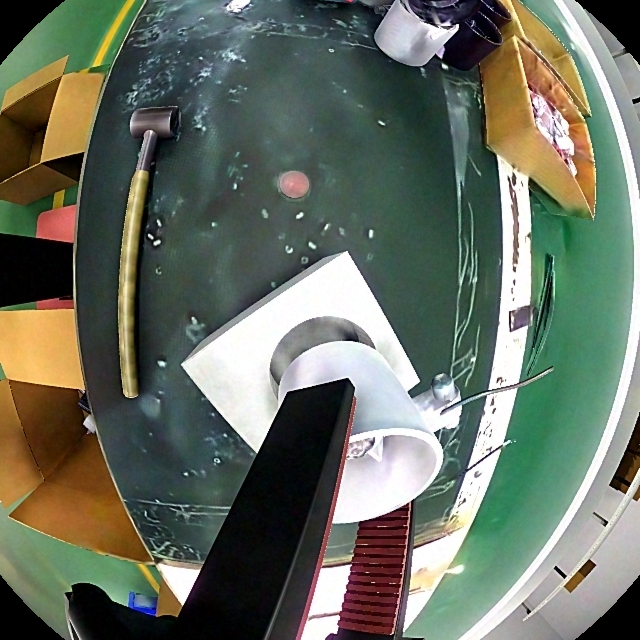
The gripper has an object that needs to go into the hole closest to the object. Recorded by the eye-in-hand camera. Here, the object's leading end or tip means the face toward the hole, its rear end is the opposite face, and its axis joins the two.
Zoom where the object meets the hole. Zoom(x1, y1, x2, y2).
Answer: zoom(150, 290, 430, 570)
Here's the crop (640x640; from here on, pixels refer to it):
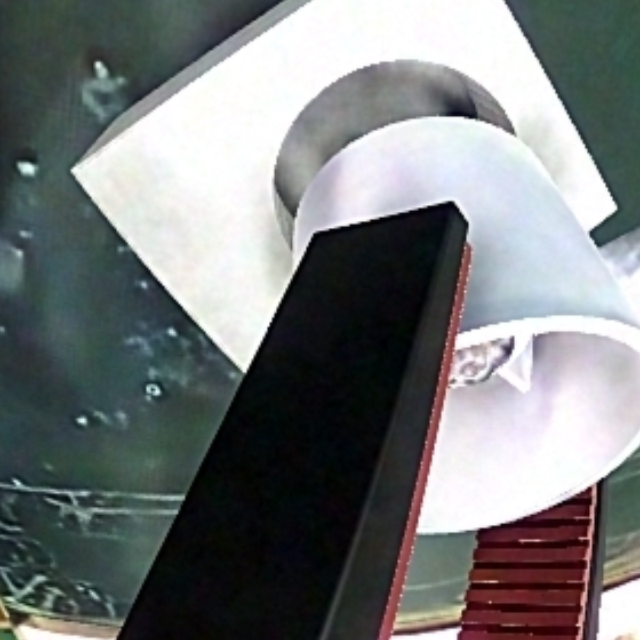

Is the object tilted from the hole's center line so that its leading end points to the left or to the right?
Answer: Right

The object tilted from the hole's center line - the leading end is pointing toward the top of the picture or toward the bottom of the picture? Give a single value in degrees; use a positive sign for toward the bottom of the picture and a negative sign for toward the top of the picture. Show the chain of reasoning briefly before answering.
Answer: Leading end at (426, 232)
50 mm back along its center line: (486, 424)
If it were straight, that would be at (516, 363)
The difference has a component of 64.0 px toward the bottom of the picture
At about 5.17 px/mm, that's 64.0 / 5.17 = 12.4 mm
Its rear end leans asin(12.4 / 50) = 14° that way, so its leading end points toward the top of the picture
Final answer: -14

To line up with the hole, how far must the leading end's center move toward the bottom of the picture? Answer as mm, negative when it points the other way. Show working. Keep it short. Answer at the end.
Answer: Leading end at (426, 232), hole at (402, 187)
Gap along the axis ≈ 10.7 mm
Pushed straight in, it lands at (414, 214)
Its miss has a component of 27.9 px toward the bottom of the picture
Scale that way ≈ 4.15 px/mm
Offset = 27.9 / 4.15 = 6.7 mm
Final answer: -6.7
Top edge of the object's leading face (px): (436, 115)
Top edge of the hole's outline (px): (403, 59)
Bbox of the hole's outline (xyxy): [273, 59, 521, 300]
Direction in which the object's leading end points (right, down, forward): [-0.14, -0.39, 0.91]
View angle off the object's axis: 40 degrees
